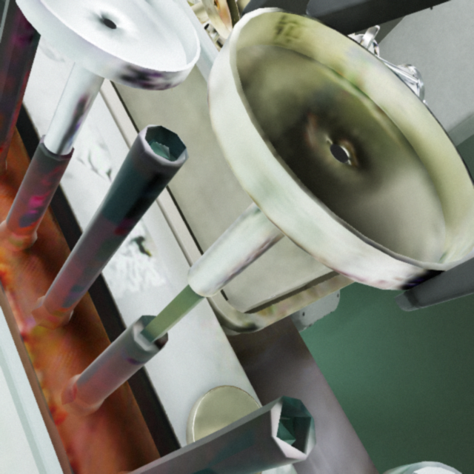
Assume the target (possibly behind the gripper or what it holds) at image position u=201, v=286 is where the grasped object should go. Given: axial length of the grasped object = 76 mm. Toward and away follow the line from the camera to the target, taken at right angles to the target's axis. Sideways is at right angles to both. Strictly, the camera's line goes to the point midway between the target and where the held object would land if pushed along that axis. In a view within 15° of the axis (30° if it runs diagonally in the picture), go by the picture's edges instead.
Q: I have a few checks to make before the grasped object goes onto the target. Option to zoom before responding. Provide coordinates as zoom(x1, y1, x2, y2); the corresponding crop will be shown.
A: zoom(150, 210, 270, 330)
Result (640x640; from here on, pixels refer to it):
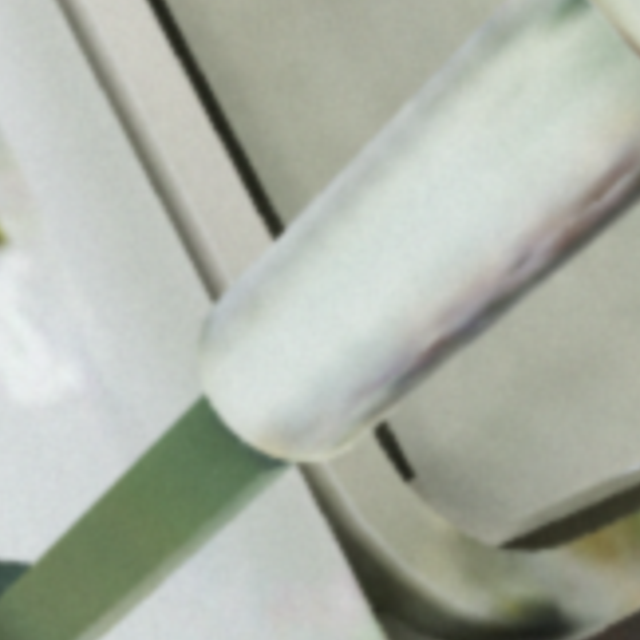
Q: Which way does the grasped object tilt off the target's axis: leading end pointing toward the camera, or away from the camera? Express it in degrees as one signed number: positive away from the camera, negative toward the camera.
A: 6
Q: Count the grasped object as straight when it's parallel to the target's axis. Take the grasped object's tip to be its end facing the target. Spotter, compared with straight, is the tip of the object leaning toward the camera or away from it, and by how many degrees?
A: Away from the camera, 6°
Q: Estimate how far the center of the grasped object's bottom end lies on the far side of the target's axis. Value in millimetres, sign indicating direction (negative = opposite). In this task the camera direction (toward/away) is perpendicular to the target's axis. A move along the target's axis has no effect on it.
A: -2.5
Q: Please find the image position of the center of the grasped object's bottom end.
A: [288, 369]
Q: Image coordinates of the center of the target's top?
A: [272, 406]
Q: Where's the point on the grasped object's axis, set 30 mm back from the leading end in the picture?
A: [537, 136]
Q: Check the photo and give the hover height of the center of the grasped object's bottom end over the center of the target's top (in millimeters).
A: 6.2 mm
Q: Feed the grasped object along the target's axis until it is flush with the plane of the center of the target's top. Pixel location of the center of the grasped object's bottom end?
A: [238, 412]
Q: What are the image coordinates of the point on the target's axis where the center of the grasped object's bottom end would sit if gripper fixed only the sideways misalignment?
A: [322, 364]
